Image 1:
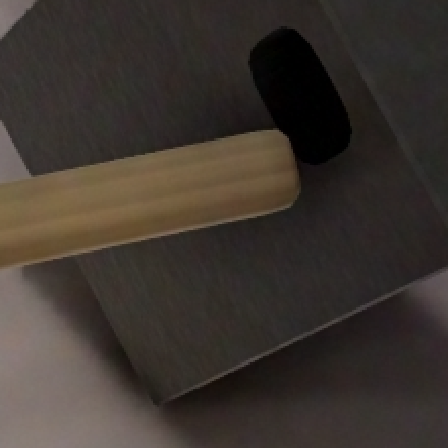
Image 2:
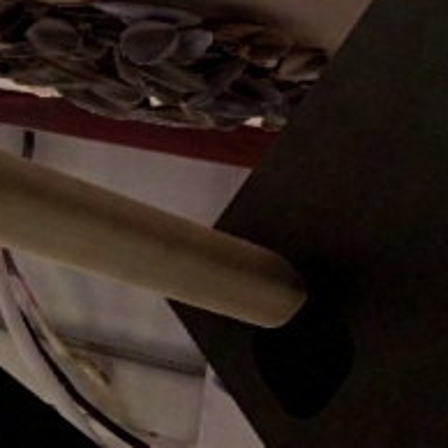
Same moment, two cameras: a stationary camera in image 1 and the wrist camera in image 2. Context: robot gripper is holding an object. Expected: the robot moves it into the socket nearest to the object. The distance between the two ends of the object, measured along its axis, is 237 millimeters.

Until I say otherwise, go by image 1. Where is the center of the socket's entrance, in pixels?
[299, 96]
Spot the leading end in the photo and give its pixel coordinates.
[293, 166]
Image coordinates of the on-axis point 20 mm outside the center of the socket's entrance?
[110, 193]
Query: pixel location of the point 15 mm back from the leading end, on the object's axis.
[124, 201]
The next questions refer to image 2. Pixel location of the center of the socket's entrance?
[301, 349]
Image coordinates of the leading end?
[276, 291]
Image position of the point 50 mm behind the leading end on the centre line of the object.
[64, 219]
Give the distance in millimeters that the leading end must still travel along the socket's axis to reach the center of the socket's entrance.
2.2 mm
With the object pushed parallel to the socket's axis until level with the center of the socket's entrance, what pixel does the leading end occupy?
[291, 294]
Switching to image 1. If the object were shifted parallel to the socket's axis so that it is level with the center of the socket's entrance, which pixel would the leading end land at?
[312, 156]
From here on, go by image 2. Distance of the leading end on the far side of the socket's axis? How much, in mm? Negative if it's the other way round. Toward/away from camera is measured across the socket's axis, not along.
2.3
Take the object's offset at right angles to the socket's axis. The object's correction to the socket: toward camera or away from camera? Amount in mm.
Toward camera, 2.3 mm.
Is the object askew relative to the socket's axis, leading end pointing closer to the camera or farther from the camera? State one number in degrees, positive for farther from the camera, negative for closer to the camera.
21
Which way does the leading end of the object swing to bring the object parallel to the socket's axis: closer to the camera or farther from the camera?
closer
